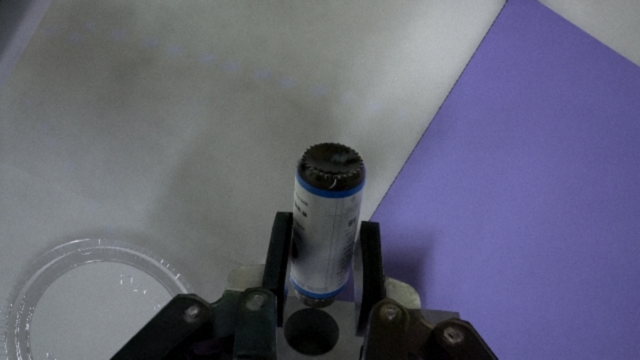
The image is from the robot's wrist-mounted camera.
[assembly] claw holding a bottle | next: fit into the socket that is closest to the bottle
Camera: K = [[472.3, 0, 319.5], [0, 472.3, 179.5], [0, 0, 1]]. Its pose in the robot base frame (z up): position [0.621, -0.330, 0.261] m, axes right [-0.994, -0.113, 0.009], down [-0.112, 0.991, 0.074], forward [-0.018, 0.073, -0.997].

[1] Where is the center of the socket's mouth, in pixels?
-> (311, 330)
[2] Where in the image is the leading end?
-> (316, 290)
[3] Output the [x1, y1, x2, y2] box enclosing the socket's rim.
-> [283, 308, 339, 355]
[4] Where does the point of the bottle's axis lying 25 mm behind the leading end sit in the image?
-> (321, 250)
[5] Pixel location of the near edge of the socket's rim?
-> (308, 355)
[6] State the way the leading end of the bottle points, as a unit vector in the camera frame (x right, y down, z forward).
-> [-0.08, 0.78, 0.63]
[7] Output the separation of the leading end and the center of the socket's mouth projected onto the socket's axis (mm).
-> 23.4
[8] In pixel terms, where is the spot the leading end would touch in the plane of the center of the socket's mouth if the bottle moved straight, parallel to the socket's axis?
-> (312, 324)
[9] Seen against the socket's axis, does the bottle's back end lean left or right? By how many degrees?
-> 0 degrees
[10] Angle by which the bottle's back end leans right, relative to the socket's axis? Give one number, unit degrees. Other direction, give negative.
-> 0
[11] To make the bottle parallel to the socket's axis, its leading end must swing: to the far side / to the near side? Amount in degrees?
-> 2 degrees to the near side
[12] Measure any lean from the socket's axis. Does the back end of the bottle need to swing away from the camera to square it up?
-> Yes
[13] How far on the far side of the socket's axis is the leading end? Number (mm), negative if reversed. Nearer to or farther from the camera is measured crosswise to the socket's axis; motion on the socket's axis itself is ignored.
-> 3.6
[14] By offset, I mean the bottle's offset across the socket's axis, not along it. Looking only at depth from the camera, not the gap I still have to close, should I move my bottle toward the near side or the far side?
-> Toward the near side.
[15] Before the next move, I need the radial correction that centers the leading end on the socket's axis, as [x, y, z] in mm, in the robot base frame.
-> [0.1, 2.0, 3.1]
